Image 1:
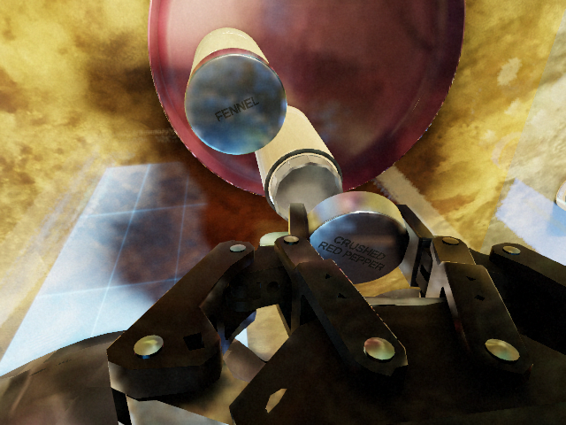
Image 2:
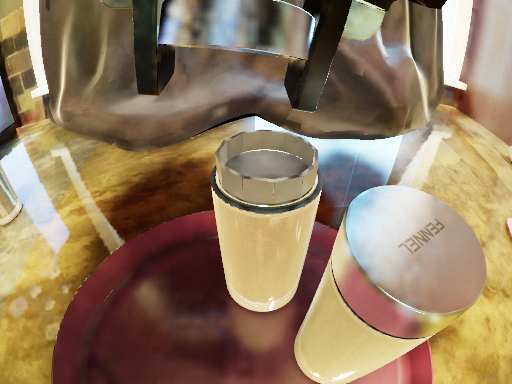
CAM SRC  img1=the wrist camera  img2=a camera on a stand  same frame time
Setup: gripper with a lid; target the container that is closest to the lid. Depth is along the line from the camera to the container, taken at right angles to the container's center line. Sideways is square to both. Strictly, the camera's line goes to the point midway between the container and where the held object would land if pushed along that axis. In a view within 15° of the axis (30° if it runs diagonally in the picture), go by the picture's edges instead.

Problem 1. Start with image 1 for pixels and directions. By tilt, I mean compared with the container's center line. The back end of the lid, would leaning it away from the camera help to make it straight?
No
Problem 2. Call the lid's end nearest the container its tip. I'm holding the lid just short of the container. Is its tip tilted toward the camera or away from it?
Toward the camera.
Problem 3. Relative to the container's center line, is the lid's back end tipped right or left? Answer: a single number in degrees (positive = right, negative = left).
-11
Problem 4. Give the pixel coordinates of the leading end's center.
(351, 230)
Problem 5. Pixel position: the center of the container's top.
(308, 195)
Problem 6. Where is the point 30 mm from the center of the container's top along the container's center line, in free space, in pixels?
(322, 228)
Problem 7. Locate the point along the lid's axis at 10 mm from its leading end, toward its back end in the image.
(355, 247)
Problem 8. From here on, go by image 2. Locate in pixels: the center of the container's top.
(267, 150)
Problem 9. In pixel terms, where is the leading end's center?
(233, 49)
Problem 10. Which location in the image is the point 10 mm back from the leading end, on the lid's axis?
(237, 17)
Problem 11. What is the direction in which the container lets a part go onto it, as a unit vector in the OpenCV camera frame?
[0.00, 0.78, 0.63]
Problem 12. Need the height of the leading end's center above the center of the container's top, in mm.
36.1 mm
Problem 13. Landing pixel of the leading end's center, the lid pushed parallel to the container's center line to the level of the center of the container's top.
(236, 154)
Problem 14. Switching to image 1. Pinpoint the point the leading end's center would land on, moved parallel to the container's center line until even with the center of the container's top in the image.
(329, 190)
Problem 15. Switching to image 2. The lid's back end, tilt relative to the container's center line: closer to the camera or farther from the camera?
farther
